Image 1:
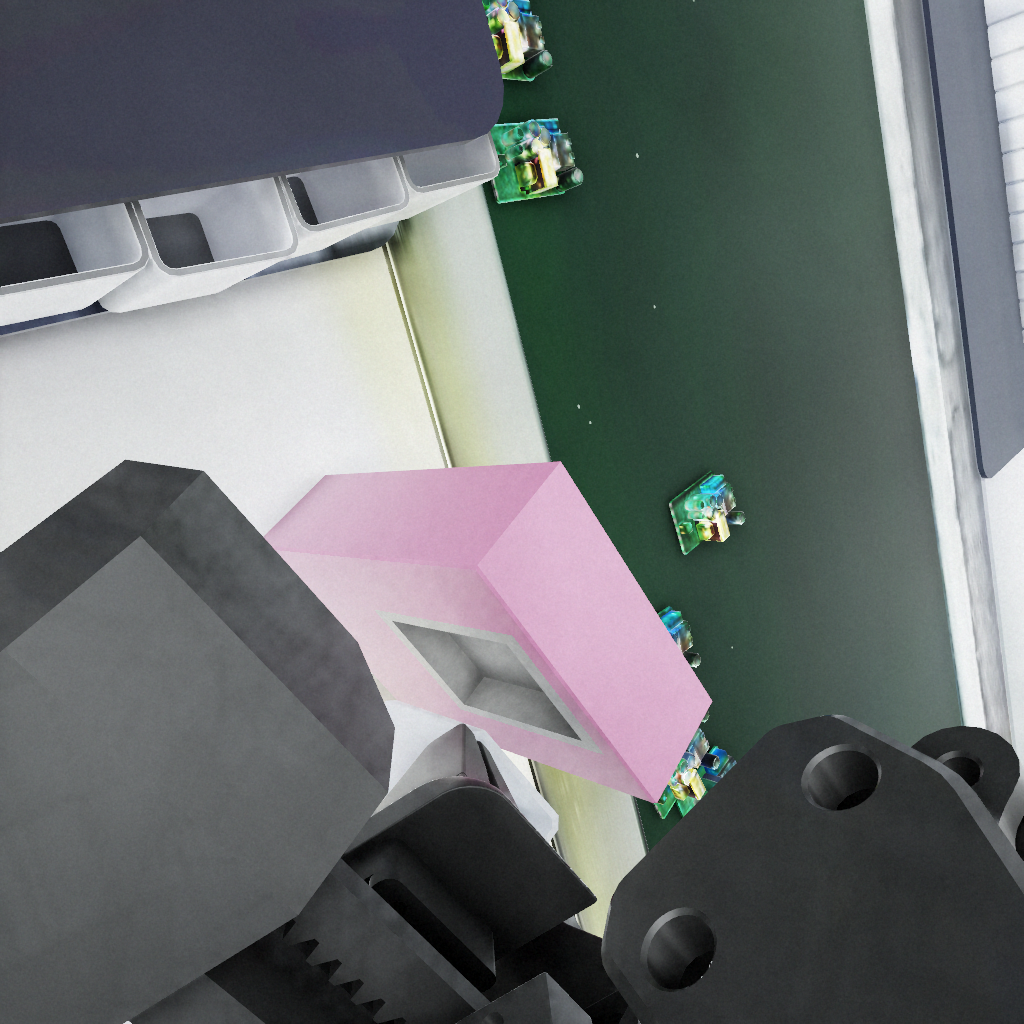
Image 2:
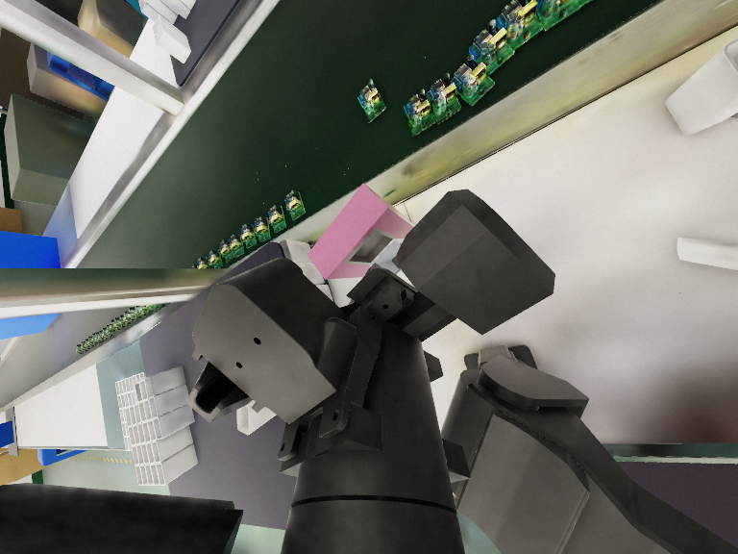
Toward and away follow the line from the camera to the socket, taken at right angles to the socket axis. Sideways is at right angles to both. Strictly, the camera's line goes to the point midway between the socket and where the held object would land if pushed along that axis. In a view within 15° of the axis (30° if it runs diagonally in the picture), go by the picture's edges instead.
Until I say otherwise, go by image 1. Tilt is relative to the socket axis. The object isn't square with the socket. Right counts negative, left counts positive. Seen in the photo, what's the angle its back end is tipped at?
4°

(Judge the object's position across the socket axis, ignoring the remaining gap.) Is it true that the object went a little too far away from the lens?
Yes

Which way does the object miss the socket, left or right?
right

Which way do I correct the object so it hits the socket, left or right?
left

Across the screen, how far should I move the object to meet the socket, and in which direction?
9 mm to the left

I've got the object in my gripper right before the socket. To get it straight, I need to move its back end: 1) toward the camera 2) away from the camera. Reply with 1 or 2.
1
